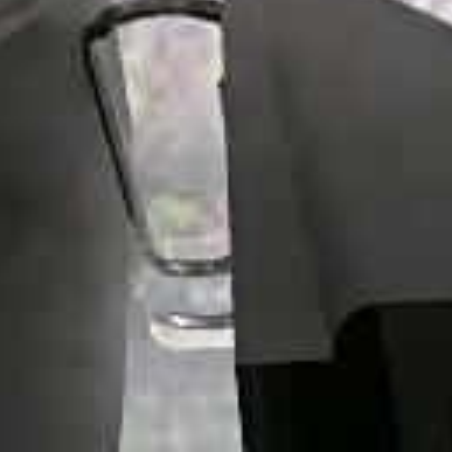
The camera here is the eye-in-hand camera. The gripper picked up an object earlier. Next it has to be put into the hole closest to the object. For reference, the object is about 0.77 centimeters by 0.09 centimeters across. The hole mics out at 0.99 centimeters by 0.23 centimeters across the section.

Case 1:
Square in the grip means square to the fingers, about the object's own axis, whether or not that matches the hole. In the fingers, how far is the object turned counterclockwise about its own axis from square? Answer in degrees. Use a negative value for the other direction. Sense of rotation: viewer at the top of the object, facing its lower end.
0

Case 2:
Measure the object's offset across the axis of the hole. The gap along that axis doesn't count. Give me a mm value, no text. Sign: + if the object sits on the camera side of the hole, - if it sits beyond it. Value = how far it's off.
3.9
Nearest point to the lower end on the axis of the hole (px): (256, 247)
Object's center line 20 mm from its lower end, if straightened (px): (199, 196)
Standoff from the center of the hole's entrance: 0.7 mm
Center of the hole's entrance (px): (256, 251)

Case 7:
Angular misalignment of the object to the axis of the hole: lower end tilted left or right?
Right

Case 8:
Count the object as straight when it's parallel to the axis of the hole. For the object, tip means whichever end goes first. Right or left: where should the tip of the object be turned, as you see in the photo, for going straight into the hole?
left
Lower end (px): (216, 325)

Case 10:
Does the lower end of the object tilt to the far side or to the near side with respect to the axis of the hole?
Near side

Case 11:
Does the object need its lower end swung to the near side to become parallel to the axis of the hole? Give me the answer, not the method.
No
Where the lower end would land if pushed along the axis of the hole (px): (217, 328)
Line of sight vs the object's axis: 19°

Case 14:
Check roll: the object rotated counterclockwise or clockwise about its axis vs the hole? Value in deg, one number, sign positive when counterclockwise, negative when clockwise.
1
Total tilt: 4°
